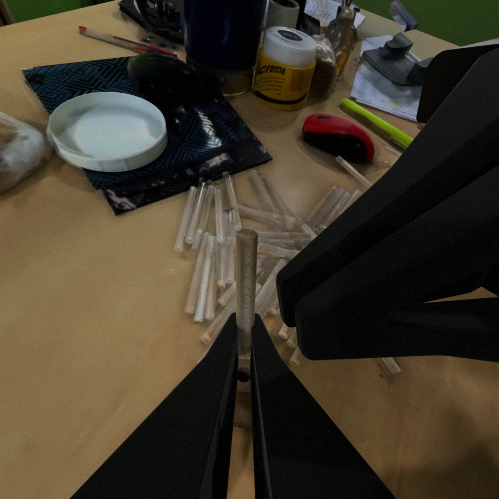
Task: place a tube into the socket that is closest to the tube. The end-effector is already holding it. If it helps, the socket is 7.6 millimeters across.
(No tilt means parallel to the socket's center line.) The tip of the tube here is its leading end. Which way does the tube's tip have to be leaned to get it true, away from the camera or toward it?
Away

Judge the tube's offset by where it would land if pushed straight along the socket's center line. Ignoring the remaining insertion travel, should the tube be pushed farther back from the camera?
Yes.

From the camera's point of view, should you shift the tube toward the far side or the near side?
The far side
